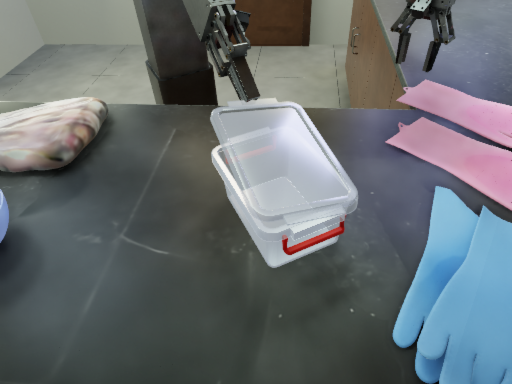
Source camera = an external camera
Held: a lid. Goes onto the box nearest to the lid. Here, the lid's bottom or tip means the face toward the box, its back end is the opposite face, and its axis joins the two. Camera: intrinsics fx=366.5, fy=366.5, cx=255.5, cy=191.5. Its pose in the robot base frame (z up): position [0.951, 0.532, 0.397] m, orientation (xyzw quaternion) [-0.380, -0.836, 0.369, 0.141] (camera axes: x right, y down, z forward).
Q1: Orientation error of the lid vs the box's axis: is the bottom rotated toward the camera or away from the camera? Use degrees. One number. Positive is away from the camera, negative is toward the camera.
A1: 4.9

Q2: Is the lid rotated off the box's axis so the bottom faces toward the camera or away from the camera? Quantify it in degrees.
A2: 4.9° away

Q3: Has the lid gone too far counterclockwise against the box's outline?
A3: No

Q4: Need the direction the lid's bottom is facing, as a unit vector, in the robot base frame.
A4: [0.08, -0.22, -0.97]

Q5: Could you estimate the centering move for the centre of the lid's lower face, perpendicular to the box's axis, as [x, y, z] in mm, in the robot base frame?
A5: [2.1, 1.1, 0.0]

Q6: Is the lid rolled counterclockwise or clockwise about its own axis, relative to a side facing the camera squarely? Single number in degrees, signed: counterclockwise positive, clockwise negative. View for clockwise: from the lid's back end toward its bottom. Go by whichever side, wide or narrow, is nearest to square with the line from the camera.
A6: 33.9

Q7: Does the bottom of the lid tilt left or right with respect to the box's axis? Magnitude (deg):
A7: 12.6° left

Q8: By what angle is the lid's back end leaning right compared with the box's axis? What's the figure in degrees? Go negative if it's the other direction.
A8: 12.6

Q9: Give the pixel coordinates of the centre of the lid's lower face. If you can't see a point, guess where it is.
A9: (279, 154)

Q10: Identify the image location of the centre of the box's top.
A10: (279, 171)

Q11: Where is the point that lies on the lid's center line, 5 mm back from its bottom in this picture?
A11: (280, 151)

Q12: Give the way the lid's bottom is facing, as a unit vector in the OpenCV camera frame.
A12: [-0.17, 0.65, 0.74]

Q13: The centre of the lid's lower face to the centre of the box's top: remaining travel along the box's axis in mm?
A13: 27 mm

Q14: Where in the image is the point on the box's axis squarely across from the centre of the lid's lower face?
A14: (278, 155)

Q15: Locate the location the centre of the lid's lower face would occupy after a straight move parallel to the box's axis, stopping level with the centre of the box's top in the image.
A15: (279, 170)
